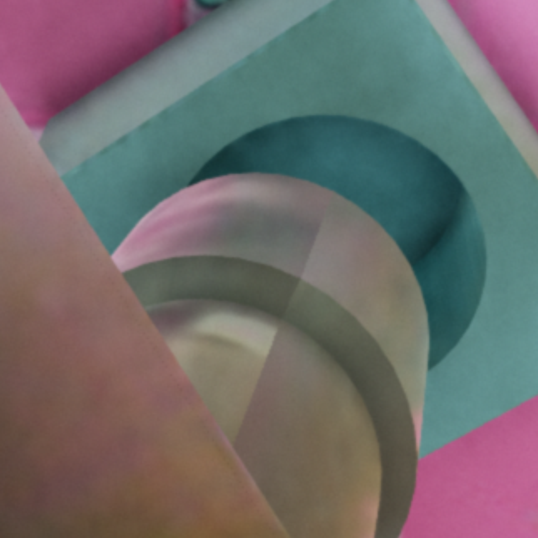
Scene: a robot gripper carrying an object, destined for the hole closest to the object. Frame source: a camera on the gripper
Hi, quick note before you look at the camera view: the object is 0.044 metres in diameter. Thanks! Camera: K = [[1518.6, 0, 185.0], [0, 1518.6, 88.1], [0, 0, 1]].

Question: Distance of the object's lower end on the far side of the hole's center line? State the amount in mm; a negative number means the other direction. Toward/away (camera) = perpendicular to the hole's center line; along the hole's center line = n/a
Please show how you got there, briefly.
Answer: Leading end at (261, 333), hole at (325, 264)
Gap along the axis ≈ 24.7 mm
Pushed straight in, it lands at (267, 252)
Its miss has a component of 8.9 px toward the camera
Scale that way ≈ 6.11 px/mm
Offset = 8.9 / 6.11 = 1.5 mm
=> -1.5

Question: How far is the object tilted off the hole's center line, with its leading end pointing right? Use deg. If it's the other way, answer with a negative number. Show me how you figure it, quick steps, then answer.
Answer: Leading end at (261, 333)
30 mm back along its center line: (224, 424)
If it were straight, that would be at (251, 461)
The difference has a component of 28.7 px left
At about 8.77 px/mm, that's 28.7 / 8.77 = 3.3 mm
Its back end leans asin(3.3 / 30) = 6° that way, so its leading end points right
=> 6

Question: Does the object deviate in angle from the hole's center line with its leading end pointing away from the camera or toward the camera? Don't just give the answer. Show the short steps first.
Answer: Leading end at (261, 333)
30 mm back along its center line: (224, 424)
If it were straight, that would be at (251, 461)
The difference has a component of 33.3 px toward the camera
At about 7.57 px/mm, that's 33.3 / 7.57 = 4.4 mm
Its back end leans asin(4.4 / 30) = 8° that way, so its leading end points away from the camera
=> away

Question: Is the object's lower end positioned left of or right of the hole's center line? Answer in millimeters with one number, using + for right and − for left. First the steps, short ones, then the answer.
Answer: Leading end at (261, 333), hole at (325, 264)
Gap along the axis ≈ 24.7 mm
Pushed straight in, it lands at (267, 252)
Its miss has a component of 57.9 px left
Scale that way ≈ 6.78 px/mm
Offset = 57.9 / 6.78 = 8.5 mm
=> -8.5

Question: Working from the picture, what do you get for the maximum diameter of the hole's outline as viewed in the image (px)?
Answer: 321 px

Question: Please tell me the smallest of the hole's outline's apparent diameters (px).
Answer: 287 px

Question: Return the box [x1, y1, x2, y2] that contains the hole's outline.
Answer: [166, 115, 485, 402]
